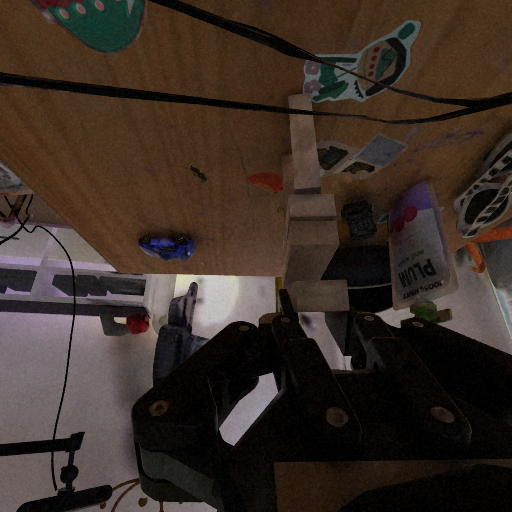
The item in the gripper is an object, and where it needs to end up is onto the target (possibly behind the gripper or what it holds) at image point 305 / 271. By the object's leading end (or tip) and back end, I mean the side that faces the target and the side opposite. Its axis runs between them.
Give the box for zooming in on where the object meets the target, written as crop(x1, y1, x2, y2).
crop(250, 210, 380, 340)
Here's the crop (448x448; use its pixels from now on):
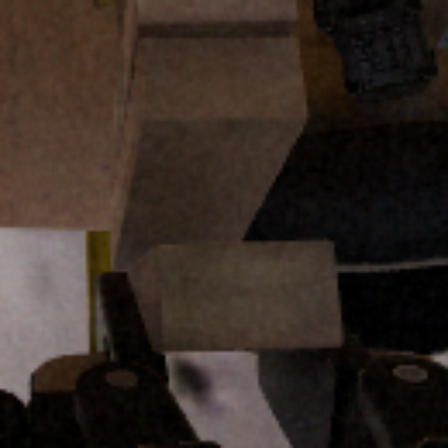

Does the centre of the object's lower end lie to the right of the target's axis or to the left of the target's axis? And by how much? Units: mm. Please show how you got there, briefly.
Leading end at x=194, y=265, target at x=191, y=213
Gap along the axis ≈ 12.2 mm
Pushed straight on, it lands at x=189, y=201
Its miss has a component of 0.9 px left
Scale that way ≈ 5.55 px/mm
Offset = 0.9 / 5.55 = 0.2 mm
So: left, 0.2 mm

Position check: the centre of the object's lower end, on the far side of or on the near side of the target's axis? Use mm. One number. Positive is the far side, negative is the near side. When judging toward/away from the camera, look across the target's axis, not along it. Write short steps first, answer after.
Leading end at x=194, y=265, target at x=191, y=213
Gap along the axis ≈ 12.2 mm
Pushed straight on, it lands at x=189, y=201
Its miss has a component of 12.1 px to the near side
Scale that way ≈ 2.02 px/mm
Offset = 12.1 / 2.02 = 6.0 mm
So: -6.0

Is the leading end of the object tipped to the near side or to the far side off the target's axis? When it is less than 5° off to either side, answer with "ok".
near side

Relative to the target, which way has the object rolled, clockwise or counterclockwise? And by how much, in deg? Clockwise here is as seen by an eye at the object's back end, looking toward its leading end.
clockwise, 1°

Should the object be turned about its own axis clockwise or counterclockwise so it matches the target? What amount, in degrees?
counterclockwise, 1°
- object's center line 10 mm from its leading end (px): x=197, y=323
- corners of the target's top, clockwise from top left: x=141, y=119, x=313, y=118, x=224, y=276, x=108, y=276
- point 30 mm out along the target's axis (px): x=203, y=375
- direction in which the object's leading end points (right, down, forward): [-0.03, -0.98, 0.20]
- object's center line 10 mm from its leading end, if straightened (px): x=198, y=321
